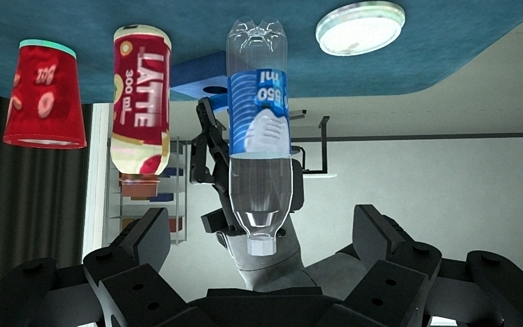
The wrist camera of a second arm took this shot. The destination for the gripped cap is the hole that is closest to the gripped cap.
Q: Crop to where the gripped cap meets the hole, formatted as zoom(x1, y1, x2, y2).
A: zoom(160, 60, 260, 160)
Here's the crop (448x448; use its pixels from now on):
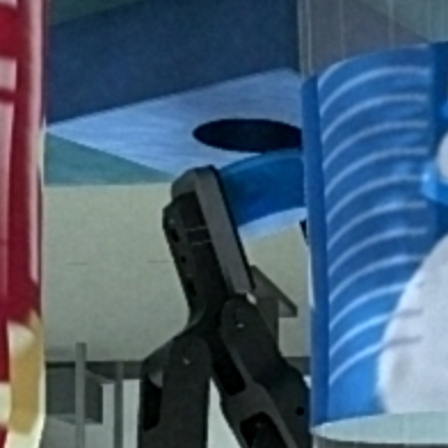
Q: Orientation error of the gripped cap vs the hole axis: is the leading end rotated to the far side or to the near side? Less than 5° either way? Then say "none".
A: none
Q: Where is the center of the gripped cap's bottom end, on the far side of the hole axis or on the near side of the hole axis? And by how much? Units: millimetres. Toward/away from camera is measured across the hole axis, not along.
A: Can't tell exactly from this view: probably between 5.0 mm to the near side and 5.0 mm to the far side. I'd look again from closer, or from another side.
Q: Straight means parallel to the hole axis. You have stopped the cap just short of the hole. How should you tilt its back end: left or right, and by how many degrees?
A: Left, 19°
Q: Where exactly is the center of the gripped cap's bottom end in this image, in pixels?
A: [250, 167]
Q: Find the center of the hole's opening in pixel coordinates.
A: [250, 136]
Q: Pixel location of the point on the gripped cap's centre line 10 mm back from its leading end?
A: [261, 200]
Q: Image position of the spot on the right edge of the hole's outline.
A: [308, 137]
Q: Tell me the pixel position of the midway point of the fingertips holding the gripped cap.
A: [256, 185]
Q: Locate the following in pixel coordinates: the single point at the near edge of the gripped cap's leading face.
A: [250, 153]
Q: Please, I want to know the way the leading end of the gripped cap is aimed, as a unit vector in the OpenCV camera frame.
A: [-0.33, -0.95, 0.00]
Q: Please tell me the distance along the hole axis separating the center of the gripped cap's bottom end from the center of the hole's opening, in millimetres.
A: 10.4
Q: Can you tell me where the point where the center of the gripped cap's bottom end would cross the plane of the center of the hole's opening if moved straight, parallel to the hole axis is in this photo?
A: [250, 133]
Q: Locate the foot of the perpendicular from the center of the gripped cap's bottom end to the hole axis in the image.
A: [250, 170]
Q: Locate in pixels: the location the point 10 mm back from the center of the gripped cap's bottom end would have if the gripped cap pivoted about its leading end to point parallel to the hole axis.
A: [250, 201]
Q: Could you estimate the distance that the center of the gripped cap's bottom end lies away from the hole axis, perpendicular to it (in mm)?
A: 2.9
